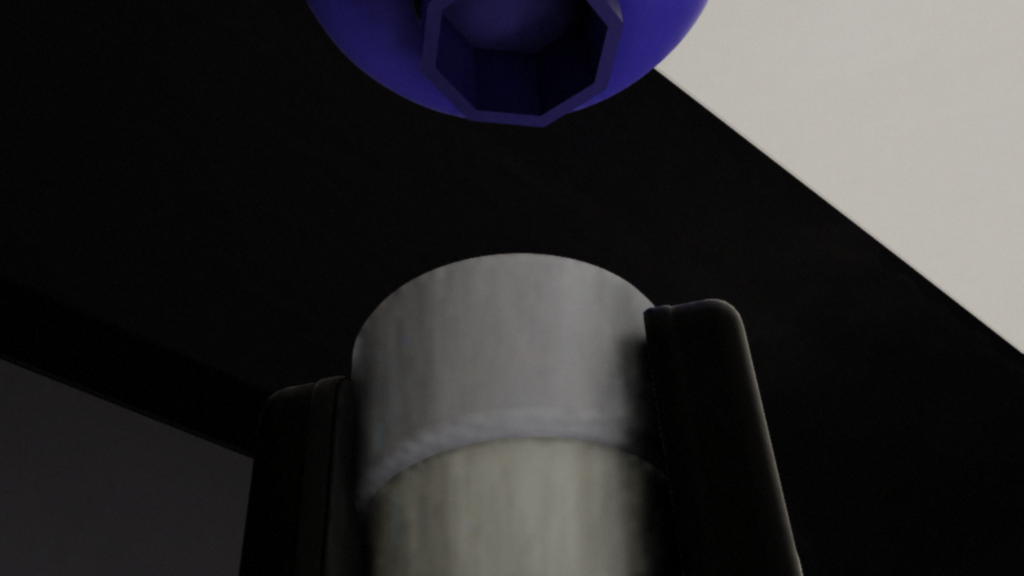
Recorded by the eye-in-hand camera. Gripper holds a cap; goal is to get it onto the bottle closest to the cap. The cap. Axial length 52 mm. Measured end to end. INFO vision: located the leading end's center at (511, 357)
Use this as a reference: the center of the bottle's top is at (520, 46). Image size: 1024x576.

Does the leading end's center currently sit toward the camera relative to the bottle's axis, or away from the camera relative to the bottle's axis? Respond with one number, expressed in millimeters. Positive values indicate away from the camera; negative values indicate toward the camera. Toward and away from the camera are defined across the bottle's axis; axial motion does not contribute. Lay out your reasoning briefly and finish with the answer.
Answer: Leading end at (511, 357), bottle at (520, 46)
Gap along the axis ≈ 33.6 mm
Pushed straight on, it lands at (496, 100)
Its miss has a component of 52.0 px away from the camera
Scale that way ≈ 8.49 px/mm
Offset = 52.0 / 8.49 = 6.1 mm
Answer: 6.1

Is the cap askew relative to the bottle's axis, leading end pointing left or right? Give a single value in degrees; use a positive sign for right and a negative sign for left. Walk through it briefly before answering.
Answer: Leading end at (511, 357)
10 mm back along its center line: (518, 465)
If it were straight, that would be at (517, 461)
The difference has a component of 0.3 px right
At about 13.6 px/mm, that's 0.3 / 13.6 = 0.0 mm
Its rear end leans asin(0.0 / 10) = 0° that way
Answer: 0

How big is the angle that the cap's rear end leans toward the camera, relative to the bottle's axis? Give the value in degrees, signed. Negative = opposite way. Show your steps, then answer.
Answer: Leading end at (511, 357)
10 mm back along its center line: (518, 465)
If it were straight, that would be at (517, 461)
The difference has a component of 3.9 px away from the camera
At about 8.0 px/mm, that's 3.9 / 8.0 = 0.5 mm
Its rear end leans asin(0.5 / 10) = 3° that way, so its leading end points toward the camera
Answer: -3

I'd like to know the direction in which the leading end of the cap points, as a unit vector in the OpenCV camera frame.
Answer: [-0.05, -0.75, 0.66]
